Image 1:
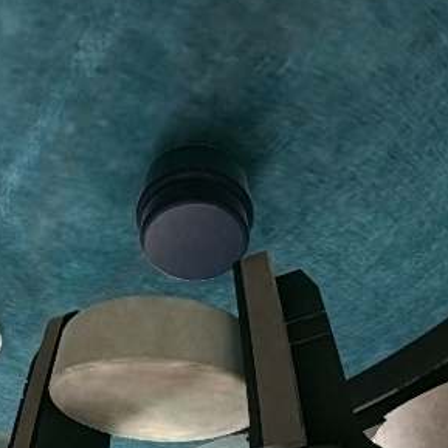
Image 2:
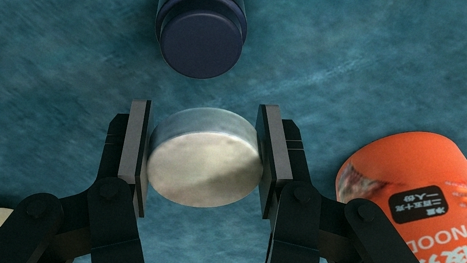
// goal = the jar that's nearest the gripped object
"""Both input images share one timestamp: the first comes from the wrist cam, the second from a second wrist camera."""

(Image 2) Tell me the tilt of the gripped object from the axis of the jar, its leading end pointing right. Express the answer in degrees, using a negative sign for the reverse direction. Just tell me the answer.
0
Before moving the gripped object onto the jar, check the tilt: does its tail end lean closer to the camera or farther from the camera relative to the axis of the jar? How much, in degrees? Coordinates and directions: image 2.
1° closer
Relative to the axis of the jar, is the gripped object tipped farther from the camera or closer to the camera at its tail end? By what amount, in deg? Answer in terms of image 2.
1° closer
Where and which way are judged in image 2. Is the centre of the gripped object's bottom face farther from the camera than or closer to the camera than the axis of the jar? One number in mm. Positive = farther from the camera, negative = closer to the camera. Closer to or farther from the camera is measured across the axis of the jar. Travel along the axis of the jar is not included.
11.5
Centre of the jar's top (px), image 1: [194, 245]
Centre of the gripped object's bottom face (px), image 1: [160, 356]
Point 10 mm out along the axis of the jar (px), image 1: [194, 268]
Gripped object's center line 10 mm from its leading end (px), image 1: [157, 401]
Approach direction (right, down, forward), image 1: [0.02, -0.67, 0.74]
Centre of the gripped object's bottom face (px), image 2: [205, 147]
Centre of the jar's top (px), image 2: [201, 48]
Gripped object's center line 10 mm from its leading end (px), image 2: [205, 168]
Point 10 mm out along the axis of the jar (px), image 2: [201, 63]
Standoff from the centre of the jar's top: 44.7 mm
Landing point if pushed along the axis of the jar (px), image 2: [205, 70]
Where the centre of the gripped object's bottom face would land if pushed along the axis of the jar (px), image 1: [171, 221]
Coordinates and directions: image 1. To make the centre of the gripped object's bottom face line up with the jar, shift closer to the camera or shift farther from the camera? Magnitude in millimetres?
9.1 mm farther
